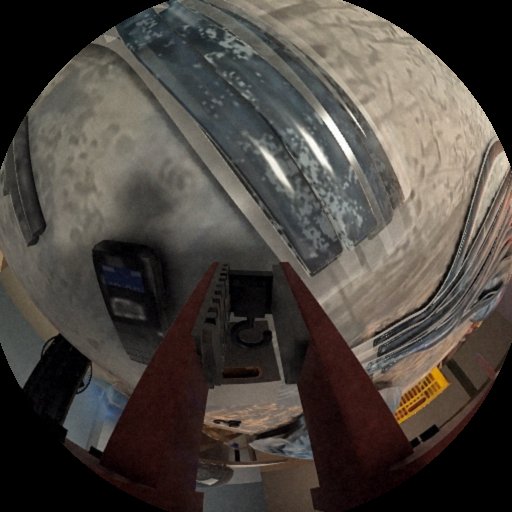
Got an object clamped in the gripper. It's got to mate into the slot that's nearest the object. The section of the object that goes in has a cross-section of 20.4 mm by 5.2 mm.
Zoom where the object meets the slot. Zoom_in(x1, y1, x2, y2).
zoom_in(180, 220, 340, 380)
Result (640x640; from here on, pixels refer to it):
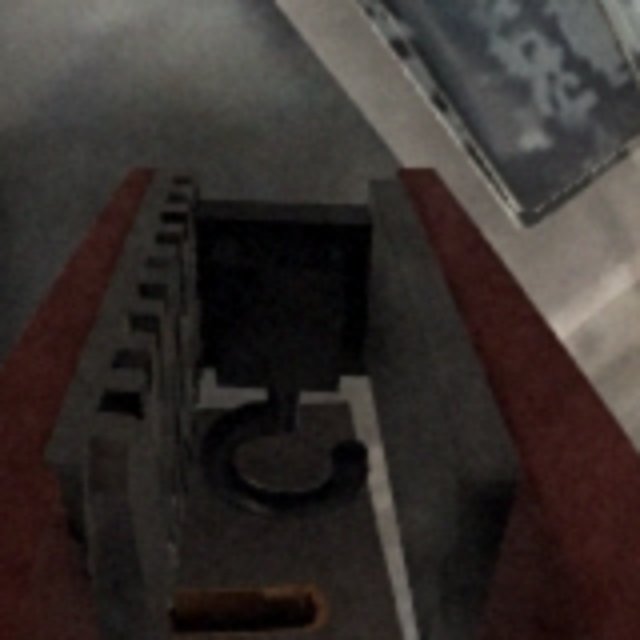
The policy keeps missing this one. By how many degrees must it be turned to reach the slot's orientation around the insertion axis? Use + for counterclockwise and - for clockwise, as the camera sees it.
9°
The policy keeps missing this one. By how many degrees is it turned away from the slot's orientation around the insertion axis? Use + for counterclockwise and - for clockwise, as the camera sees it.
-9°
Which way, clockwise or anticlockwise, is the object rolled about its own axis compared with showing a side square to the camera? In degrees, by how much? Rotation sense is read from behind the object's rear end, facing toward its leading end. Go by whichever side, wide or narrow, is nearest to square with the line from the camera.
5° clockwise
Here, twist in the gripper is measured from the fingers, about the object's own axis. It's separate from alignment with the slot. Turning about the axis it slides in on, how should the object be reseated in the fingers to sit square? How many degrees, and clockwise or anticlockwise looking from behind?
6 degrees anticlockwise
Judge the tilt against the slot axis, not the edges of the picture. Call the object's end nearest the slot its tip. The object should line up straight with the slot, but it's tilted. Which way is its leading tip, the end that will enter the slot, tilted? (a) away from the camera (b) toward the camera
b
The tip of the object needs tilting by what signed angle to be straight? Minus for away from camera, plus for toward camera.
-2°
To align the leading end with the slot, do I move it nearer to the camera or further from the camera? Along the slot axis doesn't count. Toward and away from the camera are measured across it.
Nearer
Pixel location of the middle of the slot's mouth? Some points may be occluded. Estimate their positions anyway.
(237, 611)
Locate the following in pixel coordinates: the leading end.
(283, 519)
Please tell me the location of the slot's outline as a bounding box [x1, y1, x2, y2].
[158, 587, 318, 634]
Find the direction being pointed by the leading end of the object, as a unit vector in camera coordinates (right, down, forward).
[-0.01, 0.93, 0.37]
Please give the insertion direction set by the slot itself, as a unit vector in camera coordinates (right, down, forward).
[-0.01, 0.92, 0.40]
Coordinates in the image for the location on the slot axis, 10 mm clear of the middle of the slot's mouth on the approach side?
(233, 573)
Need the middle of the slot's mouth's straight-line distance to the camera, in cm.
10.9 cm
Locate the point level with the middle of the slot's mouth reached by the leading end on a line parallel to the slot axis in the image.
(284, 587)
